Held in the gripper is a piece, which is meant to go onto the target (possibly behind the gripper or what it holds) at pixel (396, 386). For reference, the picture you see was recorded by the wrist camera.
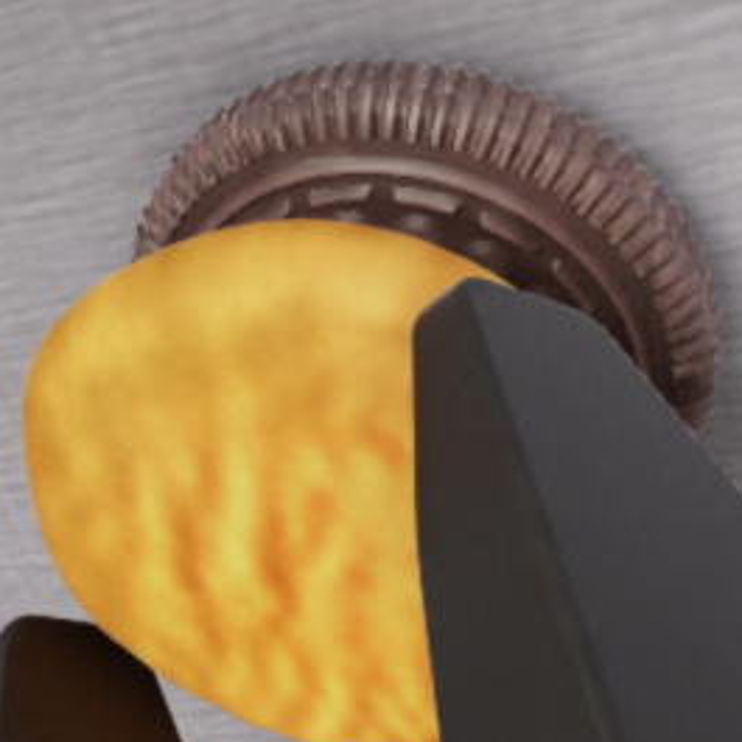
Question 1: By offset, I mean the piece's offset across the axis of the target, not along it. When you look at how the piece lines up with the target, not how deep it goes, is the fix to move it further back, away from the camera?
Yes
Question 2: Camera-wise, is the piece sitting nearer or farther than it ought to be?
nearer
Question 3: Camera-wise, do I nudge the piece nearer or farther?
farther
